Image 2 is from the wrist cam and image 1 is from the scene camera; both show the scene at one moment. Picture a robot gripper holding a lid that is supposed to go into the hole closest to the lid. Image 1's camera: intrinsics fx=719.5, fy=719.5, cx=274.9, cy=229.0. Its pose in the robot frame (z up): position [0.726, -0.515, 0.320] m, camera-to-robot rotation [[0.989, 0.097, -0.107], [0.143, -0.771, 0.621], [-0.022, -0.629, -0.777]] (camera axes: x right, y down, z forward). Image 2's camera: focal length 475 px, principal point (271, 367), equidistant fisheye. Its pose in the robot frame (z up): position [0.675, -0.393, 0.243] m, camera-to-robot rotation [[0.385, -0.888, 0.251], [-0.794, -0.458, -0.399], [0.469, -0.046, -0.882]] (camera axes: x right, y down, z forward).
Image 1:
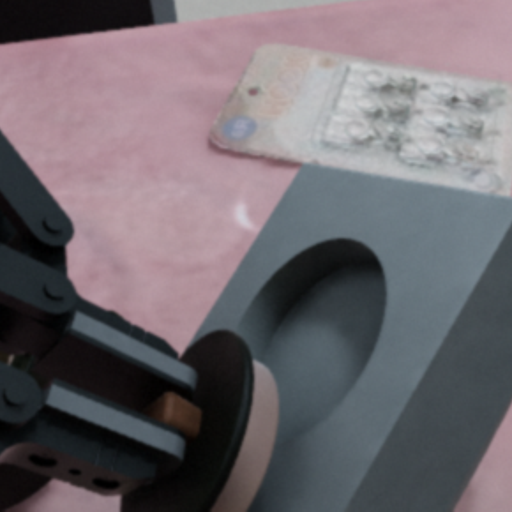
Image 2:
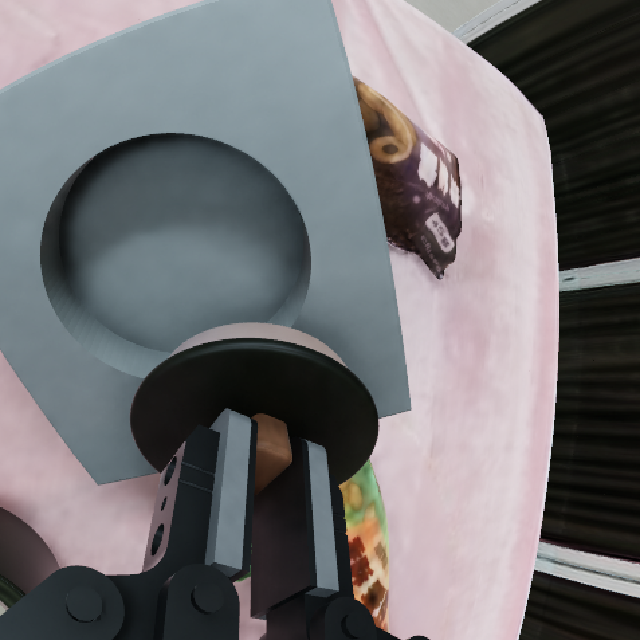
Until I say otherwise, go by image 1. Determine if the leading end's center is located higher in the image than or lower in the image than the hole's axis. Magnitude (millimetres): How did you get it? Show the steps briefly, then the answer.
Leading end at (222, 452), hole at (297, 334)
Gap along the axis ≈ 7.0 mm
Pushed straight in, it lands at (241, 462)
Its miss has a component of 138.3 px down in the image
Scale that way ≈ 3.62 px/mm
Offset = 138.3 / 3.62 = 38.2 mm
Final answer: lower, 38.2 mm
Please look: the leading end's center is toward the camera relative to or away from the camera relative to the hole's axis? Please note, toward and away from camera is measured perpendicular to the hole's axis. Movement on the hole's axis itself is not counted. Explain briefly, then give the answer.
Image 1: leading end at (222, 452), hole at (297, 334)
Image 2: leading end at (255, 400), hole at (171, 272)
Let g be the gap along the axis, d the offset away from image 1's camera, and s the offset downward in image 1
s ≈ 38.2 mm
In image 1 it looks 0.3 mm out along the axis: 0.82 g + 0.57 d - 0.06 s = 0.3
In image 2 it looks 29.2 mm across the axis (right is positive): -0.76 d + 0.65 s = 29.2
Solving: g = 7.2 mm, d = -5.7 mm
Final answer: toward
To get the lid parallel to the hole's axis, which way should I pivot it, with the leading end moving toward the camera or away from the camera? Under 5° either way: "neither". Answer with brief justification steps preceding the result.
If it were straight, the lid would be seen about 56° from end-on
It's seen about 63° from end-on
Its tail end leans 63 - 56 = 7° away from the camera, so its leading end points toward the camera
Final answer: away
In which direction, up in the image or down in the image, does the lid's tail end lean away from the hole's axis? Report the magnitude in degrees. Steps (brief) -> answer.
Leading end at (222, 452)
10 mm back along its center line: (191, 439)
If it were straight, that would be at (194, 438)
The difference has a component of 2.9 px down in the image
At about 3.96 px/mm, that's 2.9 / 3.96 = 0.7 mm
Its tail end leans asin(0.7 / 10) = 4° that way, so its leading end points up in the image
Final answer: down, 4°
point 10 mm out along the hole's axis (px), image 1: (273, 319)
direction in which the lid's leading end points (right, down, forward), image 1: [0.80, 0.46, 0.39]
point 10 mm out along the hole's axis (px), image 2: (166, 291)
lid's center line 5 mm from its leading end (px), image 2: (254, 414)
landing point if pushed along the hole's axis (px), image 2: (254, 383)
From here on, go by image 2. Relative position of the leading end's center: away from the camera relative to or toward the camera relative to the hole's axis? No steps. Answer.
away
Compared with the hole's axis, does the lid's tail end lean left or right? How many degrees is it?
left, 4°
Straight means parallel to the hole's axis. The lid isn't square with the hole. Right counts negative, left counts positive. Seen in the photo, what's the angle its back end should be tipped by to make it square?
-4°
